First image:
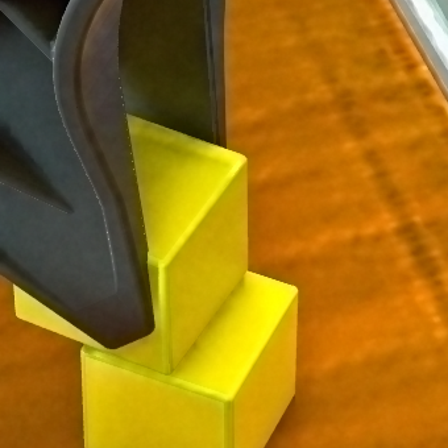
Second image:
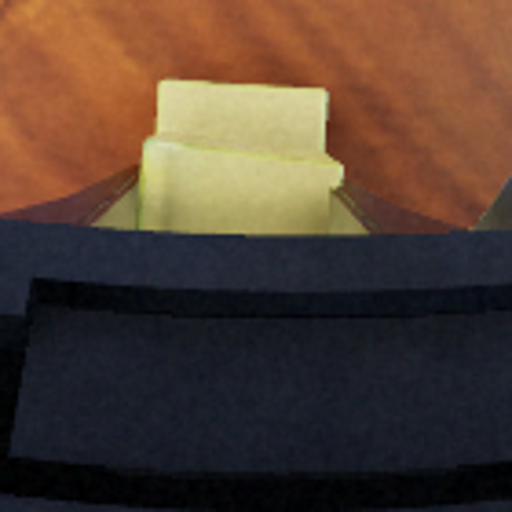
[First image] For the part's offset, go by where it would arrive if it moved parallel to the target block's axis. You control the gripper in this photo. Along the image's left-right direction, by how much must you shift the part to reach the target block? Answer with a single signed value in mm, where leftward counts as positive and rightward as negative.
-9.8 mm
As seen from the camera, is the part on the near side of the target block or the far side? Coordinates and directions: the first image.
far
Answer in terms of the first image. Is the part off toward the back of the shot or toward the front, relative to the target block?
Toward the back
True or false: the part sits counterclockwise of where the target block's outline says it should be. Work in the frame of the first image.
False.
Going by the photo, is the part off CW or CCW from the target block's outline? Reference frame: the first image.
It's off 4° CW.
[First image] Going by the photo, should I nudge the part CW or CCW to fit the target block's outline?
Nudge it 4° CCW.
